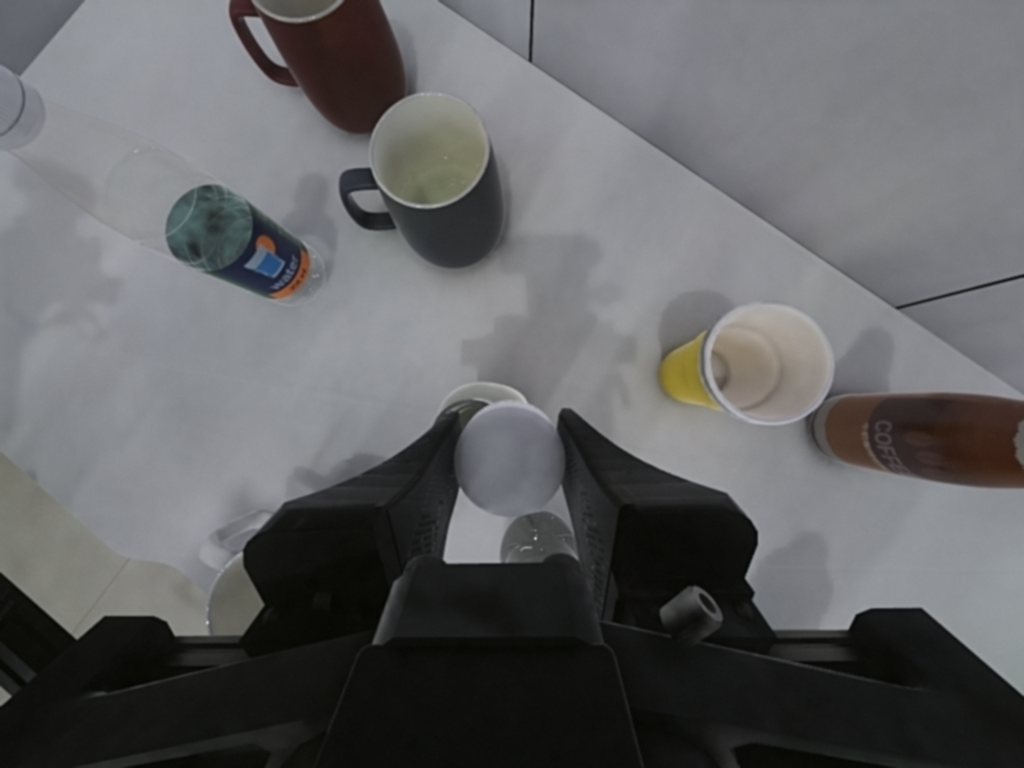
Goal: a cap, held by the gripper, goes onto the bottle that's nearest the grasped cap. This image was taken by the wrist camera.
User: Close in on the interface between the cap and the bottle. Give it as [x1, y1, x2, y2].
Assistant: [380, 340, 690, 650]
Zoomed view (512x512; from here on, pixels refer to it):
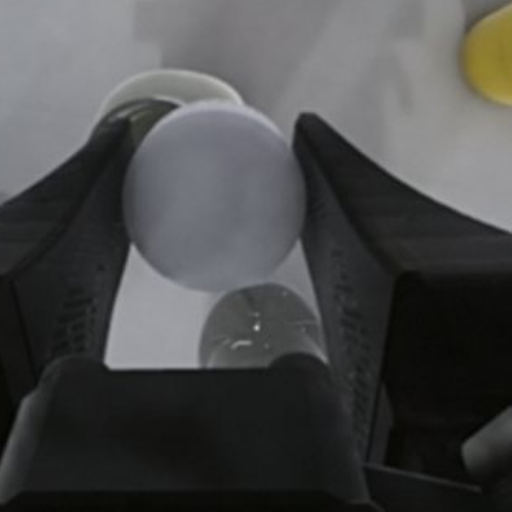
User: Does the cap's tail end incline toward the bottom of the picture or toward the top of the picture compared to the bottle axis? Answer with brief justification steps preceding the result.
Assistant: Leading end at [215, 180]
10 mm back along its center line: [214, 192]
If it were straight, that would be at [213, 187]
The difference has a component of 5.0 px toward the bottom of the picture
At about 4.63 px/mm, that's 5.0 / 4.63 = 1.1 mm
Its tail end leans asin(1.1 / 10) = 6° that way, so its leading end points toward the top of the picture
=> down
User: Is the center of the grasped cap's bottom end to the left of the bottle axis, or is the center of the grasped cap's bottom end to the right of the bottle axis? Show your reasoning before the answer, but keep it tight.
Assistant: Leading end at [215, 180], bottle at [149, 165]
Gap along the axis ≈ 2.9 mm
Pushed straight on, it lands at [215, 178]
Its miss has a component of 66.6 px right
Scale that way ≈ 4.06 px/mm
Offset = 66.6 / 4.06 = 16.4 mm
=> right
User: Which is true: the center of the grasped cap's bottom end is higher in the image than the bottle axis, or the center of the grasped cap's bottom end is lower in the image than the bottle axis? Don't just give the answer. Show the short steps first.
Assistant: Leading end at [215, 180], bottle at [149, 165]
Gap along the axis ≈ 2.9 mm
Pushed straight on, it lands at [215, 178]
Its miss has a component of 12.8 px toward the bottom of the picture
Scale that way ≈ 4.11 px/mm
Offset = 12.8 / 4.11 = 3.1 mm
=> lower
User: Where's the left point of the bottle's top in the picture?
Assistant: [81, 165]
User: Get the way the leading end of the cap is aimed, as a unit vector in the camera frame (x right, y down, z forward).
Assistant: [0.01, -0.05, 1.00]
